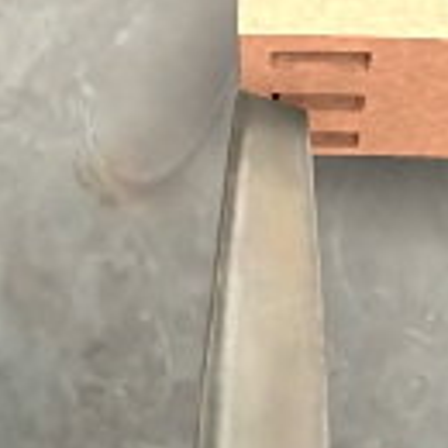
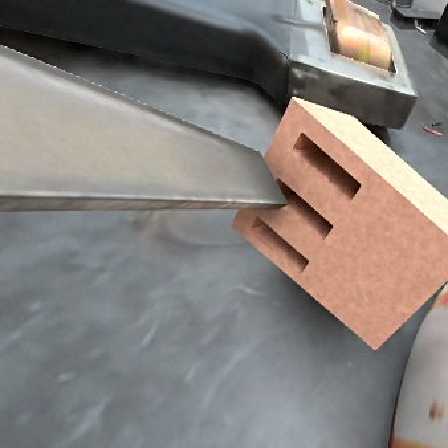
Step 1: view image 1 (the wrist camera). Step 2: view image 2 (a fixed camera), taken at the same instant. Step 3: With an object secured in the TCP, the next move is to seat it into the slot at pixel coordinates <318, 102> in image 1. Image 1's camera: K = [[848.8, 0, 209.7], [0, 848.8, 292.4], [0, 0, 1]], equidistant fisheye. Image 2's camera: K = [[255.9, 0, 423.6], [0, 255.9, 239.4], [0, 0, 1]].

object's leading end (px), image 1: (271, 105)
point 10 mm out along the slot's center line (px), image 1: (318, 139)
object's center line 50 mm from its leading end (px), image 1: (267, 277)
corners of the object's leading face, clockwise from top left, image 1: (239, 88), (308, 110), (302, 122), (233, 101)
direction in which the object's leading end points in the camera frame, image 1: [0.06, -0.78, 0.62]
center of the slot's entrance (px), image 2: (300, 210)
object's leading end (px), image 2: (268, 181)
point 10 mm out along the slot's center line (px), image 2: (274, 217)
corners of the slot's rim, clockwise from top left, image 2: (277, 176), (333, 225), (322, 242), (268, 195)
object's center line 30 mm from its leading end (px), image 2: (147, 156)
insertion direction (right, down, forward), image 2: [0.23, -0.29, 0.93]
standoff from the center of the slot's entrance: 2.5 mm
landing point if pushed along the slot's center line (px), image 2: (275, 180)
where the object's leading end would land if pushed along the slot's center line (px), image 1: (271, 96)

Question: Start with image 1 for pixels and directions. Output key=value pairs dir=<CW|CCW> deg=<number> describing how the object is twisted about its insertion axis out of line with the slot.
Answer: dir=CW deg=21

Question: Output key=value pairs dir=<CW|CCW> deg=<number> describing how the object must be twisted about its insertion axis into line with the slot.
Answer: dir=CCW deg=21

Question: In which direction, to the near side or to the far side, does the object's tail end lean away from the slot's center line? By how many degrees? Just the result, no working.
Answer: near side, 15°

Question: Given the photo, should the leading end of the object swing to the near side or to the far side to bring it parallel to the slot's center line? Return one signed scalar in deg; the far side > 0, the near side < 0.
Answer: -15

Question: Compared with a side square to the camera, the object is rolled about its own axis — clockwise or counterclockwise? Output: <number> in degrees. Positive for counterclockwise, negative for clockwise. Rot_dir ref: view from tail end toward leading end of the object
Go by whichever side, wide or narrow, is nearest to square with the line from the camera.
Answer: -20

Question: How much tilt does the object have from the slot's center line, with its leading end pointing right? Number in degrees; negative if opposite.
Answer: 0

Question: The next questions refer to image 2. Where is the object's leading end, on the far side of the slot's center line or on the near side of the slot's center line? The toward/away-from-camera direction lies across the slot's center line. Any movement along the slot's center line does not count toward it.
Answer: far side

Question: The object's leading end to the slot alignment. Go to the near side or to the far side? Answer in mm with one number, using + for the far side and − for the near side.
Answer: -5.3

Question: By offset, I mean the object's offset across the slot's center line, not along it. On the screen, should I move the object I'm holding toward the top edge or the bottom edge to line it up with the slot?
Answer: bottom
